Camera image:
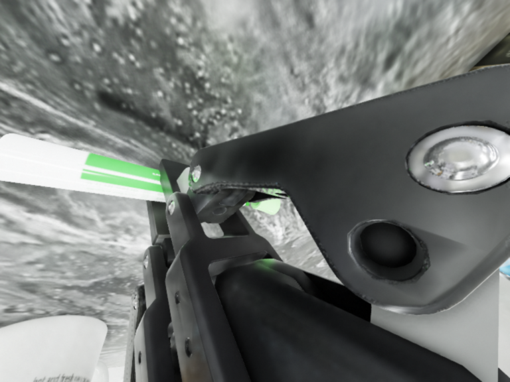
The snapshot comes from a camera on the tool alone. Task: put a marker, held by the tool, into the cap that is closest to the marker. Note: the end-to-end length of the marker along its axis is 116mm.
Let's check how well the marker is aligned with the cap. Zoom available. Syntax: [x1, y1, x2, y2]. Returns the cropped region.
[220, 150, 320, 250]
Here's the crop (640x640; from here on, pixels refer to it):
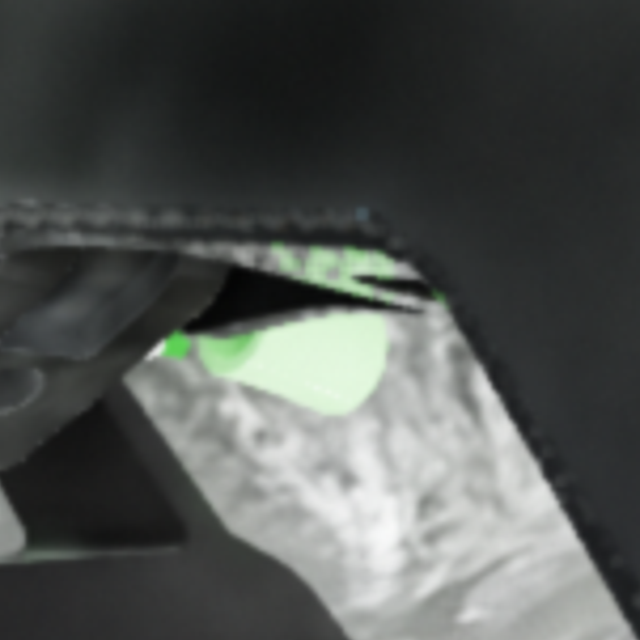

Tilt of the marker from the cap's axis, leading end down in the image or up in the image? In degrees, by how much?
Up, 5°

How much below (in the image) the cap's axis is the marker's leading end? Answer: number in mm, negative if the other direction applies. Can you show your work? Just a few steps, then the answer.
Leading end at (182, 344), cap at (232, 316)
Gap along the axis ≈ 8.2 mm
Pushed straight in, it lands at (228, 359)
Its miss has a component of 41.9 px down in the image
Scale that way ≈ 7.09 px/mm
Offset = 41.9 / 7.09 = 5.9 mm
=> +5.9

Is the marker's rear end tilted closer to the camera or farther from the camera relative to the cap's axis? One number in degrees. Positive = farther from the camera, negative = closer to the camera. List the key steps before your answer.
If it were straight, the marker would be seen about 57° from end-on
It's seen about 48° from end-on
Its rear end leans 57 - 48 = 9° closer to the camera, so its leading end points farther from the camera
=> -9
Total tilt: 11°
